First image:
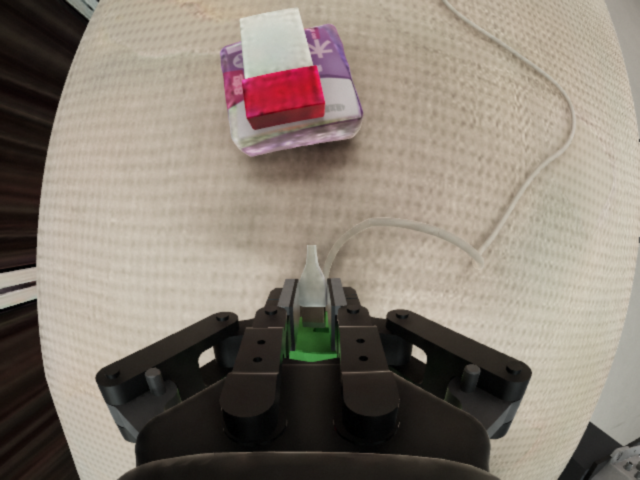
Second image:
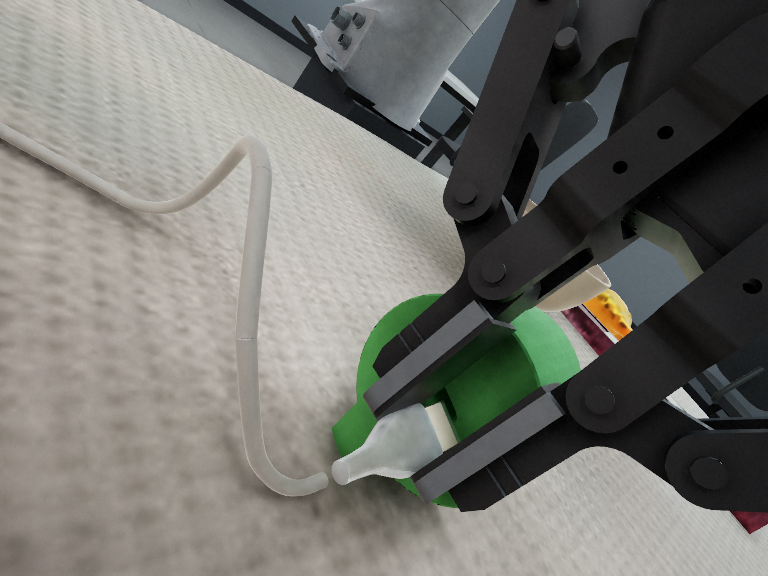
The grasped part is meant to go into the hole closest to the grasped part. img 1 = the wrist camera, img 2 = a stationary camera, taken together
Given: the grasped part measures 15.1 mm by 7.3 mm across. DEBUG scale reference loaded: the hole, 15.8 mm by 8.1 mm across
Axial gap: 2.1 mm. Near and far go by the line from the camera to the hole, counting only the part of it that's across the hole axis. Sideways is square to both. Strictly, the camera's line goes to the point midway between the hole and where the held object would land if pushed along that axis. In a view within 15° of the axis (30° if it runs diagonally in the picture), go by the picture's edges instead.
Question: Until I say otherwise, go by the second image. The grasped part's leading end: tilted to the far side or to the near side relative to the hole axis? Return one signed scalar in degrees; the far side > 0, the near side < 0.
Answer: -1.6
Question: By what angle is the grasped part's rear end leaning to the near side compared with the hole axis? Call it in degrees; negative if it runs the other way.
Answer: -1.6
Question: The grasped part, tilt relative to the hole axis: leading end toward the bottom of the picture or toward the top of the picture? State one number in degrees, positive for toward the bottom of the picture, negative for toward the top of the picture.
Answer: -0.5
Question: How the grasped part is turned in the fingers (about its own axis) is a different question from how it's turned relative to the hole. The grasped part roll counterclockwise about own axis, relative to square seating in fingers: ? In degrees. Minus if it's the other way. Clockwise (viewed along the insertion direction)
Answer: -13.5
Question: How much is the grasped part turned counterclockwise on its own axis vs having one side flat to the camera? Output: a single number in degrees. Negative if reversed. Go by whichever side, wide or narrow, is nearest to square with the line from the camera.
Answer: -3.0
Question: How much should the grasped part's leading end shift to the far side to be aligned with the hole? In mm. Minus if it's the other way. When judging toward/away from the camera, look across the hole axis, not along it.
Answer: +2
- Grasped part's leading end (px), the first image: (314, 326)
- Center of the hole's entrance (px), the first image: (327, 329)
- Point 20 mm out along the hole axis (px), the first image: (327, 294)
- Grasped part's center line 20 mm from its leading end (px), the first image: (313, 290)
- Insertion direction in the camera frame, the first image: [0.03, 1.00, 0.06]
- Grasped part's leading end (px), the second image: (448, 422)
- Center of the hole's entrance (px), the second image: (436, 398)
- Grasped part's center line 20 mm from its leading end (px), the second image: (407, 441)
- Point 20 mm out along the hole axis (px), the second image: (397, 412)
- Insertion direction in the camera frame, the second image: [0.59, 0.02, 0.81]
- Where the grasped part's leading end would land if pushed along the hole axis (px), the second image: (451, 420)
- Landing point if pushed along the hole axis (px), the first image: (314, 330)
